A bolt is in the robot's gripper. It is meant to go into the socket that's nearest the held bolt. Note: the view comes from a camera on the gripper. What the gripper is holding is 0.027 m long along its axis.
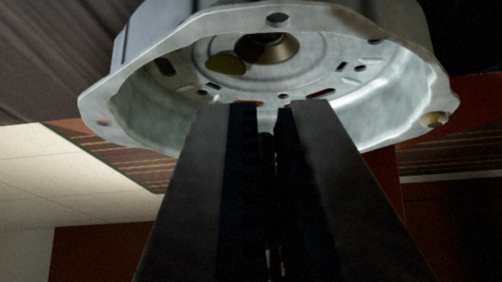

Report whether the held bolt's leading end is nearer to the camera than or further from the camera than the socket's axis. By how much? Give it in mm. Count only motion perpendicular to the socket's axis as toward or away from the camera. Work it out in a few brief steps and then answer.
Leading end at (262, 134), socket at (277, 20)
Gap along the axis ≈ 20.8 mm
Pushed straight in, it lands at (259, 36)
Its miss has a component of 15.1 px further from the camera
Scale that way ≈ 3.06 px/mm
Offset = 15.1 / 3.06 = 4.9 mm
=> further, 4.9 mm
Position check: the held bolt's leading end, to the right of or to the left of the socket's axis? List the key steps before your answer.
Leading end at (262, 134), socket at (277, 20)
Gap along the axis ≈ 20.8 mm
Pushed straight in, it lands at (259, 36)
Its miss has a component of 18.8 px to the left
Scale that way ≈ 5.23 px/mm
Offset = 18.8 / 5.23 = 3.6 mm
=> left
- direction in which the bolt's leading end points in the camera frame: [-0.04, -0.96, 0.27]
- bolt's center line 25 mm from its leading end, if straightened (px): (267, 278)
